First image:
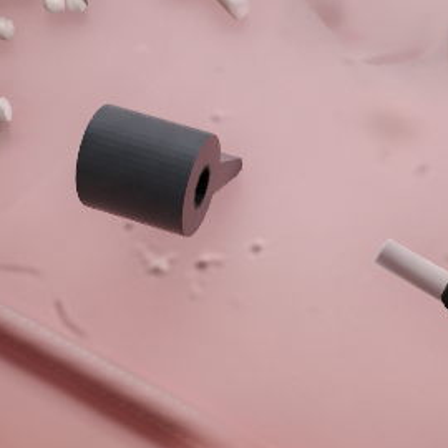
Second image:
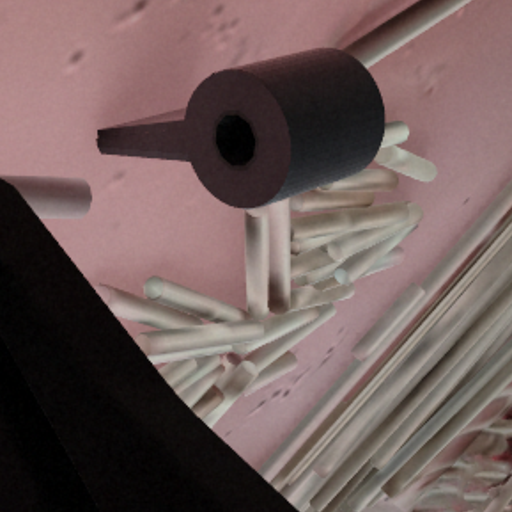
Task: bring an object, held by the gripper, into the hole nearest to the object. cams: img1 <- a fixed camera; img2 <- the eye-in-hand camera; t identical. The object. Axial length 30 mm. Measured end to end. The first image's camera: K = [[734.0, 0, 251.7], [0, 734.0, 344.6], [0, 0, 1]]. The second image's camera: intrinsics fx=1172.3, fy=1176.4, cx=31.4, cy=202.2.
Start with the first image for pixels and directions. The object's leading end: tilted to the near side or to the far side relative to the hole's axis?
Near side
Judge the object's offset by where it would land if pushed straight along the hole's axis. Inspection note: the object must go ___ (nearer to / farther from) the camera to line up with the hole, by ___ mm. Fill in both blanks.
Farther from, 7.5 mm
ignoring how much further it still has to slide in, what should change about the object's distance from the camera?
make it farther
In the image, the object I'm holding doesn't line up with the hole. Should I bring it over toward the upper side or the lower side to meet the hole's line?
upper
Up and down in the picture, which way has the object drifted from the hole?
Down
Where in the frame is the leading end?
(379, 250)
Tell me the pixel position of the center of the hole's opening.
(202, 186)
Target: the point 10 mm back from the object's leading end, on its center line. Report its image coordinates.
(429, 278)
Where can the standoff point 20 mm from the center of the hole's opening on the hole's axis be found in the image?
(301, 216)
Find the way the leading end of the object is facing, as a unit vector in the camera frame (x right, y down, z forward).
[-0.87, -0.49, 0.00]
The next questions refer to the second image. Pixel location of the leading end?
(81, 198)
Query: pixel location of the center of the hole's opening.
(235, 140)
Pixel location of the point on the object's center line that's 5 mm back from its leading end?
(47, 197)
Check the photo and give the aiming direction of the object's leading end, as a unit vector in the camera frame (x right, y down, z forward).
[0.81, 0.02, 0.58]
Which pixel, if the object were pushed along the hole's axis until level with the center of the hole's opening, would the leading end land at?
(277, 139)
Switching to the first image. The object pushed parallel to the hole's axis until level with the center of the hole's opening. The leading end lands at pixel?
(189, 192)
